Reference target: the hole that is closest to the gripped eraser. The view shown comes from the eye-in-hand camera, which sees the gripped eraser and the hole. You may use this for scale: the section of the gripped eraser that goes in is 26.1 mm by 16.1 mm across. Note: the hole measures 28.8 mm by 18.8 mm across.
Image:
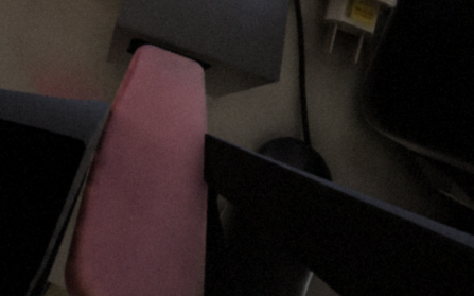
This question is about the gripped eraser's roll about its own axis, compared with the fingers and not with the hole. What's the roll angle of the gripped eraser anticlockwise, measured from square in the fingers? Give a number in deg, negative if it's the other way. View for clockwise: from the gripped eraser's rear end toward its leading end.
-1

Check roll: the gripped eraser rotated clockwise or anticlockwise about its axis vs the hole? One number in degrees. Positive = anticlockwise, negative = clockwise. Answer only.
-1

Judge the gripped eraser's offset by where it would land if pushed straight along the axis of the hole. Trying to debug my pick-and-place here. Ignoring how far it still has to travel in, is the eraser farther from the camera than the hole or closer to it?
Closer

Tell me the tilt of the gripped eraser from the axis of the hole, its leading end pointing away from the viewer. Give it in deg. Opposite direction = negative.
25

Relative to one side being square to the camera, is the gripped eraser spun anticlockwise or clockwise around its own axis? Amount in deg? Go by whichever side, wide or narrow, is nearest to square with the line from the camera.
clockwise, 14 deg
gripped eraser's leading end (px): (164, 65)
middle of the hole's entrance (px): (167, 58)
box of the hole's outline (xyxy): [125, 36, 214, 75]
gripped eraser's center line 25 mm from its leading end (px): (152, 134)
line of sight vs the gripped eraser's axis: 49 deg
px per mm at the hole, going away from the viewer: 0.8
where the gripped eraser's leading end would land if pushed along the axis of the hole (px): (168, 51)
